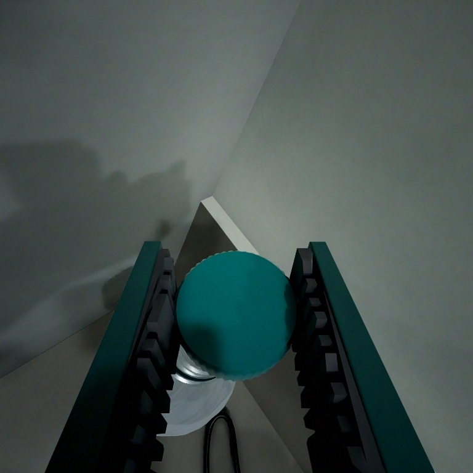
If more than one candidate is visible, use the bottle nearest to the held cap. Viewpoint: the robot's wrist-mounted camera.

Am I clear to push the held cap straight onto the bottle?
No. Swing the held cap's tail end 19 degrees to the right and 2 degrees toward the bottom of the picture, pivoting on its leading end. Then slide it straight on.

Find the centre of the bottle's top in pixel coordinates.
[210, 332]

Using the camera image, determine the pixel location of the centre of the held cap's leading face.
[235, 317]

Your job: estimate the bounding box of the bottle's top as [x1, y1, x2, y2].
[171, 295, 246, 377]

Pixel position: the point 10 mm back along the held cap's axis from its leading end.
[236, 305]

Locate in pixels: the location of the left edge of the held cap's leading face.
[178, 317]

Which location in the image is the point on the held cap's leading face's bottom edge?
[235, 381]

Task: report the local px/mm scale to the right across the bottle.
2.7

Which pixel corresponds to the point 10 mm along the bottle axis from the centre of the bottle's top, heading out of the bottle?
[218, 327]

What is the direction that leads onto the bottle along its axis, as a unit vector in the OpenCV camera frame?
[-0.35, 0.48, 0.80]

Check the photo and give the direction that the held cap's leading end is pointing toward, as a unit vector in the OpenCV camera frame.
[-0.02, 0.55, 0.84]

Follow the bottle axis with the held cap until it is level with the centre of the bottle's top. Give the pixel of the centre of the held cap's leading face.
[211, 333]
